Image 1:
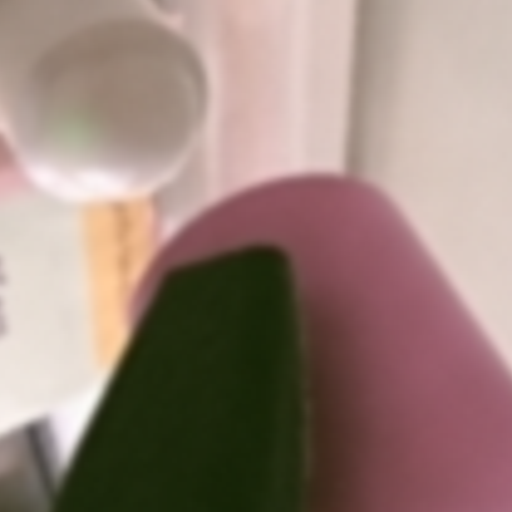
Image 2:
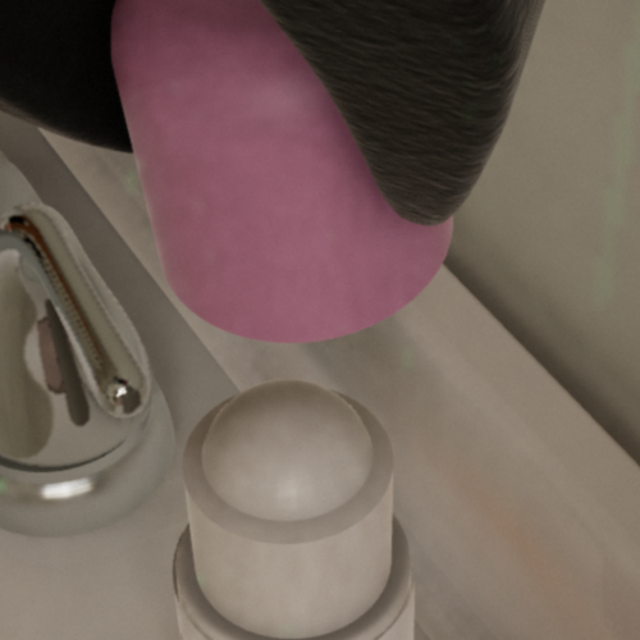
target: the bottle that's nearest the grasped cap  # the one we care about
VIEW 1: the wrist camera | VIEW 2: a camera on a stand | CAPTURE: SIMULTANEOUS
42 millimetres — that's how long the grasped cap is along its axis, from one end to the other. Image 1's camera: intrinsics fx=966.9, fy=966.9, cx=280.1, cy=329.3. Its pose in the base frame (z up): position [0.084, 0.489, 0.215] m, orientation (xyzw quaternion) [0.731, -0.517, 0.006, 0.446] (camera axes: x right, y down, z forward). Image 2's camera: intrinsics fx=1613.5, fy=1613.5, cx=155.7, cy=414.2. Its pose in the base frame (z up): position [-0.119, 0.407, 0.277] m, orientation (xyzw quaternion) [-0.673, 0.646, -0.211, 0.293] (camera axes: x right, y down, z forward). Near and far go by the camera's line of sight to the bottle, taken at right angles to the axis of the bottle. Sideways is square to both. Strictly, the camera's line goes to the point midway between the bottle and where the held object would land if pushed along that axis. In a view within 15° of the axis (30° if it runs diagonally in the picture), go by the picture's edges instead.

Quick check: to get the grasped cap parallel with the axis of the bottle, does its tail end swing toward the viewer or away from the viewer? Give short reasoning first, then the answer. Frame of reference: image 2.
Leading end at [303, 230]
30 mm back along its center line: [275, 44]
If it were straight, that would be at [296, 28]
The difference has a component of 13.4 px toward the viewer
At about 5.3 px/mm, that's 13.4 / 5.3 = 2.5 mm
Its tail end leans asin(2.5 / 30) = 5° that way, so its leading end points away from the viewer
Answer: Away
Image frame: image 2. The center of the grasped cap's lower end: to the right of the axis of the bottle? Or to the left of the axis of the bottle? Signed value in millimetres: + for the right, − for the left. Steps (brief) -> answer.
Leading end at [303, 230], bottle at [284, 407]
Gap along the axis ≈ 31.5 mm
Pushed straight on, it lands at [309, 400]
Its miss has a component of 25.7 px to the right
Scale that way ≈ 7.21 px/mm
Offset = 25.7 / 7.21 = 3.6 mm
Answer: 3.6
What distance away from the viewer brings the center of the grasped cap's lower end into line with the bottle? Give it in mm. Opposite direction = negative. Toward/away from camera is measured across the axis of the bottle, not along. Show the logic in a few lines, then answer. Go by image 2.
Image 2: leading end at [303, 230], bottle at [284, 407]
Image 1: leading end at [273, 294], bottle at [145, 158]
Let g be the gap along the axis, d the offset away from image 2's camera, and s the offset to the right in image 2
s ≈ 3.6 mm
In image 2 it looks 21.9 mm out along the axis: 0.67 g + 0.74 d - 0.01 s = 21.9
In image 1 it looks 21.9 mm out along the axis: 0.65 g - 0.47 d + 0.6 s = 21.9
Solving: g = 31.3 mm, d = 1.3 mm
Answer: -1.3
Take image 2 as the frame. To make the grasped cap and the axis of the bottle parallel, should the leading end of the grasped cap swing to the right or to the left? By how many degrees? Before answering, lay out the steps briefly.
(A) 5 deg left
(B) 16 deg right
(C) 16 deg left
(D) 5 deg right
Leading end at [303, 230]
30 mm back along its center line: [275, 44]
If it were straight, that would be at [296, 28]
The difference has a component of 21.6 px to the left
At about 9.06 px/mm, that's 21.6 / 9.06 = 2.4 mm
Its tail end leans asin(2.4 / 30) = 5° that way, so its leading end points to the right
Answer: A
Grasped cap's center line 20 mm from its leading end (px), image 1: [340, 419]
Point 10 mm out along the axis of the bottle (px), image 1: [174, 199]
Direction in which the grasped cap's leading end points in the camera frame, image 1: [-0.37, -0.70, 0.61]
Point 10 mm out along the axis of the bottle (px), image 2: [281, 357]
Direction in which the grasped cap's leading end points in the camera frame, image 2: [0.18, 0.60, 0.78]
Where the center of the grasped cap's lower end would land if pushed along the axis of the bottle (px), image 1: [169, 155]
